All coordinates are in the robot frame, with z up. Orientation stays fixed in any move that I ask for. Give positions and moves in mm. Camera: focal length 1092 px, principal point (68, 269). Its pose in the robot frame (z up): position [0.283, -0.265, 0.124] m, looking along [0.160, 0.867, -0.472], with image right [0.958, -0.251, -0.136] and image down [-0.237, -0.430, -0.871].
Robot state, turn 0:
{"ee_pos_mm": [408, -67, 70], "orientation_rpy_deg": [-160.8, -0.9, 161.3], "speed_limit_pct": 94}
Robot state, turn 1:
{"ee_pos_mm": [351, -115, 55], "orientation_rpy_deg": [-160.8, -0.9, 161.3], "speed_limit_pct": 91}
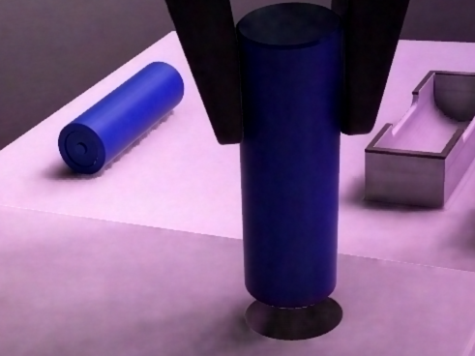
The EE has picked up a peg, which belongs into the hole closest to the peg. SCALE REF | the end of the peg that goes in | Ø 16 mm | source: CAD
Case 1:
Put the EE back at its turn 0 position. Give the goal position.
[408, -67, 70]
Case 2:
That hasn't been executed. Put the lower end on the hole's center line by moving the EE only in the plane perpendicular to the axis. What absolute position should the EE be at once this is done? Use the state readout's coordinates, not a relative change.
[350, -117, 55]
